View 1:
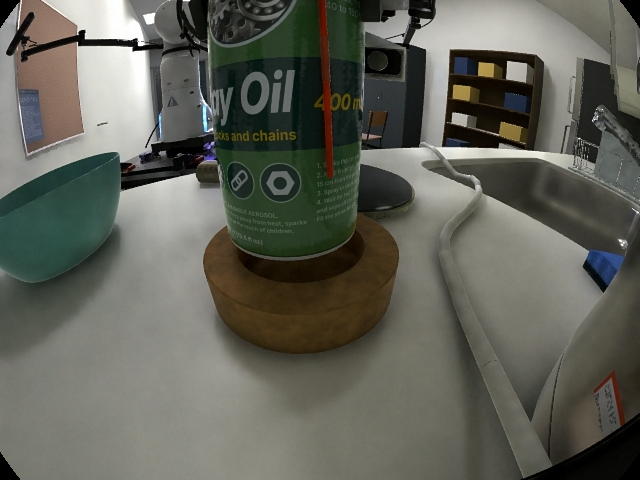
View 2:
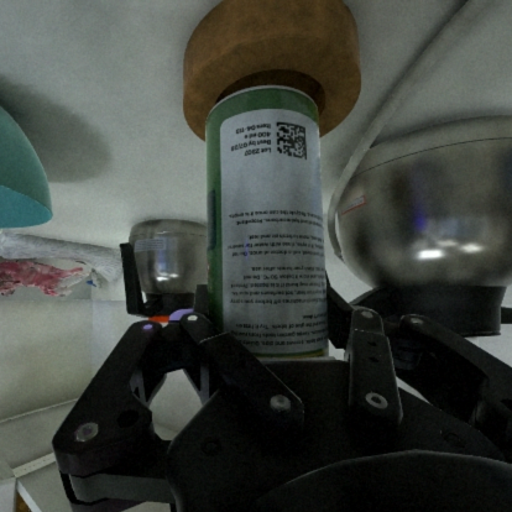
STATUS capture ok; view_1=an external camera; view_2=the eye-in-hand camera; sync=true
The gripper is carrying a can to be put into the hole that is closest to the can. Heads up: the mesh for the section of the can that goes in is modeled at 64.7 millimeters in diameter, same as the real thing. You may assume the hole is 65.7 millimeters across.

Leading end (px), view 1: (292, 225)
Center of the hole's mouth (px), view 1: (300, 241)
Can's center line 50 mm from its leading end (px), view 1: (287, 126)
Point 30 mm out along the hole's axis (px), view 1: (298, 186)
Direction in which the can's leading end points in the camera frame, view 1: [0.00, 0.85, 0.53]
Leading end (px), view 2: (260, 122)
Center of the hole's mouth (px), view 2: (267, 113)
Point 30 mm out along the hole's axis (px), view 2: (268, 161)
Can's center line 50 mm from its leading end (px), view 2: (262, 205)
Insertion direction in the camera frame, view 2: [-0.01, -1.00, 0.09]
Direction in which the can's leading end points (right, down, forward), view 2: [-0.01, -1.00, 0.08]
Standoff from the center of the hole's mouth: 0.0076 m
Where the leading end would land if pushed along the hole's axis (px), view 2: (259, 110)
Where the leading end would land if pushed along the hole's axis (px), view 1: (292, 238)
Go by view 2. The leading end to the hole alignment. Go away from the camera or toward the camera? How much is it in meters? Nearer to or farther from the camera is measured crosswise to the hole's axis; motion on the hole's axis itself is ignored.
Away, 0.0034 m
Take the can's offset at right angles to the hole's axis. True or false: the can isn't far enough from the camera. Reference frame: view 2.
True
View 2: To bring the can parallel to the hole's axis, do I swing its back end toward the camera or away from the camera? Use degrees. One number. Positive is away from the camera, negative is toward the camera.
-1
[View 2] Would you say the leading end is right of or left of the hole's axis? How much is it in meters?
Left, 0.0044 m
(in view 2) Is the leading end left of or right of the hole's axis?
Left
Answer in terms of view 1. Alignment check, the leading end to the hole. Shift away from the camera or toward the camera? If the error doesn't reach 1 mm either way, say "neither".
Toward
